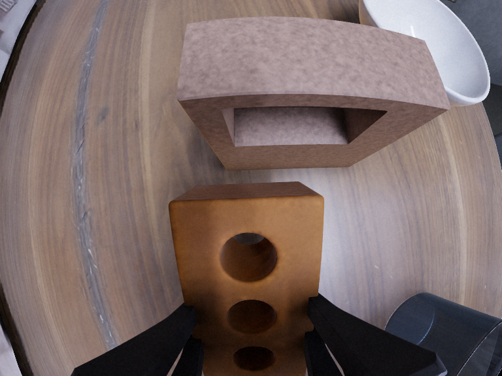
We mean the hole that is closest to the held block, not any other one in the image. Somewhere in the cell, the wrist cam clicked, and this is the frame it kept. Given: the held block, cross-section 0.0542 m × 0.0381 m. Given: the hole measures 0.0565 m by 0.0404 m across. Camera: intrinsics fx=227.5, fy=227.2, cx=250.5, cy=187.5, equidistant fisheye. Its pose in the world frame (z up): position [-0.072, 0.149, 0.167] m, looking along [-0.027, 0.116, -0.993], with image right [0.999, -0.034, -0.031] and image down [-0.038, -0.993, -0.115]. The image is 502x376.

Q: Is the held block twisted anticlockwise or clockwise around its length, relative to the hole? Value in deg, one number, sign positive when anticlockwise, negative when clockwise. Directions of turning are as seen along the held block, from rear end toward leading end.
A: -1
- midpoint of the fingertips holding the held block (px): (251, 295)
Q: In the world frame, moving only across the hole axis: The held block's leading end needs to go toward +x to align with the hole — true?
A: yes
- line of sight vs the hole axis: 69°
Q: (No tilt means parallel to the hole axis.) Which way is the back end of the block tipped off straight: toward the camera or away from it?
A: The back end is tipped away from the camera.
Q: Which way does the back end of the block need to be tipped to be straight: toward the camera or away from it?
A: The back end needs to be tipped toward the camera.
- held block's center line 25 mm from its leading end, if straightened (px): (248, 250)
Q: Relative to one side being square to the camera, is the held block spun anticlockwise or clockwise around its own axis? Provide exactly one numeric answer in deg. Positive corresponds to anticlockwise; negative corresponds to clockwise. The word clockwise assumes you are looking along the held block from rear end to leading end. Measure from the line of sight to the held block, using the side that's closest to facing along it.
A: 1
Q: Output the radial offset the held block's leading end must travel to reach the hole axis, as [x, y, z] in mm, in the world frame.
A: [22.6, 0.0, 9.3]
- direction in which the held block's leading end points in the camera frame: [-0.04, -0.99, -0.15]
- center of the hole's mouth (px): (301, 129)
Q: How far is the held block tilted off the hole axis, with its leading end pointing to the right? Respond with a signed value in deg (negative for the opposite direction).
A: 1
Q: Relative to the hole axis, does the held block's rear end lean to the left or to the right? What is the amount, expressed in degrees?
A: 1° left
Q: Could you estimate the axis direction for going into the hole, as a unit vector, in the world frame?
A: [0.00, 1.00, 0.00]
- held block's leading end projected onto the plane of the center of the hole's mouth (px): (244, 138)
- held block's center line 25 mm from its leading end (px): (248, 245)
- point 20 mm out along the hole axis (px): (305, 179)
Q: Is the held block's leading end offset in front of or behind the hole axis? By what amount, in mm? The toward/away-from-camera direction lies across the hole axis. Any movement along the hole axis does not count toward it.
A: 7.5 mm behind
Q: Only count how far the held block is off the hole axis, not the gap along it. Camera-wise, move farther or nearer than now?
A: Nearer
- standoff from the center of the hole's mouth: 21.8 mm
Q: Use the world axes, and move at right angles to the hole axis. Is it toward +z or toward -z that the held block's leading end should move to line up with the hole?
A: +z
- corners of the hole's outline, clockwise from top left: (220, 109), (388, 110), (348, 144), (234, 146)
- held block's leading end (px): (246, 189)
